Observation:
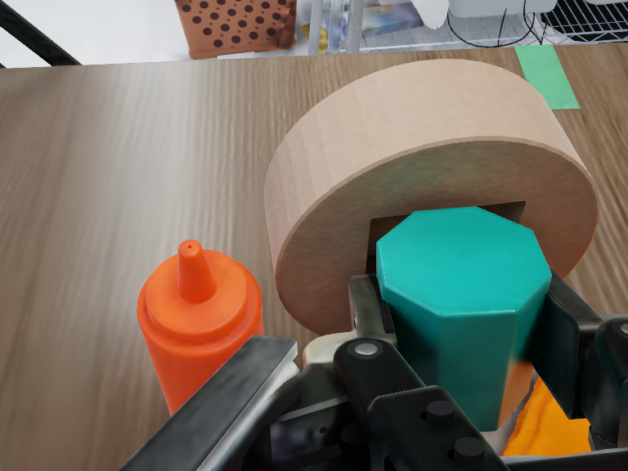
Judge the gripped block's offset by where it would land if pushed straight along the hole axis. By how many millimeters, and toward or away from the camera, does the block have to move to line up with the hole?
9 mm away from the camera.

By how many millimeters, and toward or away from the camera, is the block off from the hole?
9 mm toward the camera.

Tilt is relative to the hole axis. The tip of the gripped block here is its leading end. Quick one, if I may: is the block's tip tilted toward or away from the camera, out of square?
Away

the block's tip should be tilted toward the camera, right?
yes

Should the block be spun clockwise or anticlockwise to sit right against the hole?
clockwise

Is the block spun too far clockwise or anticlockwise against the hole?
anticlockwise
